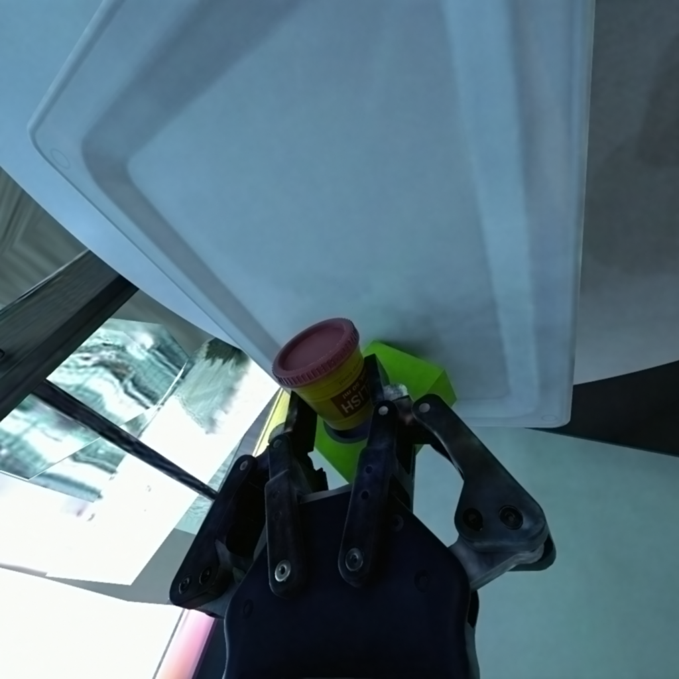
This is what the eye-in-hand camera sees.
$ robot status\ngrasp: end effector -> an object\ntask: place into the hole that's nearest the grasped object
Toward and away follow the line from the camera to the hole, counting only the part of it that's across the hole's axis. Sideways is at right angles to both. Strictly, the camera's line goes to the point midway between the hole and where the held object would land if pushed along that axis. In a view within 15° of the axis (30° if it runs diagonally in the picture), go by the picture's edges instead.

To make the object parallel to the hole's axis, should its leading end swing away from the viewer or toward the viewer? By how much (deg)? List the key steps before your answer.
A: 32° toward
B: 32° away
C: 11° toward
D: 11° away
Leading end at (351, 406)
50 mm back along its center line: (311, 345)
If it were straight, that would be at (310, 357)
The difference has a component of 10.0 px away from the viewer
At about 1.09 px/mm, that's 10.0 / 1.09 = 9.2 mm
Its rear end leans asin(9.2 / 50) = 11° that way, so its leading end points toward the viewer
Answer: D
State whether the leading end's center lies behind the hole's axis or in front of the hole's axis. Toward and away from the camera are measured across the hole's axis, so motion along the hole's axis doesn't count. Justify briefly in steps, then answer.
Leading end at (351, 406), hole at (354, 409)
Gap along the axis ≈ 16.8 mm
Pushed straight in, it lands at (362, 419)
Its miss has a component of 13.4 px toward the viewer
Scale that way ≈ 1.18 px/mm
Offset = 13.4 / 1.18 = 11.4 mm
Answer: In front
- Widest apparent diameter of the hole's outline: 62 px
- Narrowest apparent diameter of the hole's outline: 48 px
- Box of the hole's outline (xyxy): [327, 383, 383, 438]
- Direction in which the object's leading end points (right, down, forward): [0.46, 0.77, 0.44]
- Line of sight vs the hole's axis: 40°
